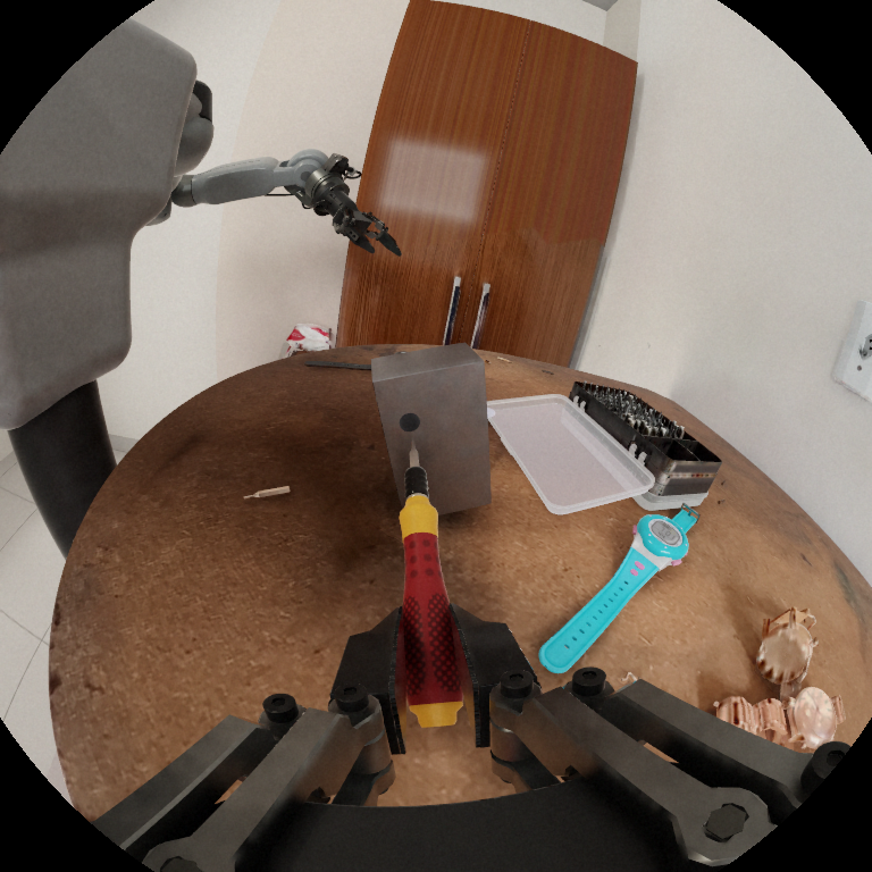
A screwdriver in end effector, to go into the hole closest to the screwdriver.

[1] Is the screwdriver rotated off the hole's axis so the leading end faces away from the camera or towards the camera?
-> towards

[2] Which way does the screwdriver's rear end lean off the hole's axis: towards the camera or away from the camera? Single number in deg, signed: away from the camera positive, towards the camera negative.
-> 14

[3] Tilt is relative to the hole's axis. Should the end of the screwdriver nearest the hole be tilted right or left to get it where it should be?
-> left

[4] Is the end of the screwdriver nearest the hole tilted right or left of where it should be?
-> right

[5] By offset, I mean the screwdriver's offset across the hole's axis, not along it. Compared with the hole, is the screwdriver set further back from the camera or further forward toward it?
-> Further back

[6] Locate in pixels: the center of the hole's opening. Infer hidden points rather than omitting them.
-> [409, 422]

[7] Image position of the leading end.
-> [412, 439]

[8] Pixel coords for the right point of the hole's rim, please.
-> [419, 419]

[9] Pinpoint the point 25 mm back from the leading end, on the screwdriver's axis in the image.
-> [415, 480]

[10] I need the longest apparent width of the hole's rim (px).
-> 21

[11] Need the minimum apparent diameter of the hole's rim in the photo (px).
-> 18

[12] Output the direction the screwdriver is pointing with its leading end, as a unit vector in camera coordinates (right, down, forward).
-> [-0.10, -0.70, 0.70]

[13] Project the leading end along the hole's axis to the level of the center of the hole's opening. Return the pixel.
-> [412, 438]
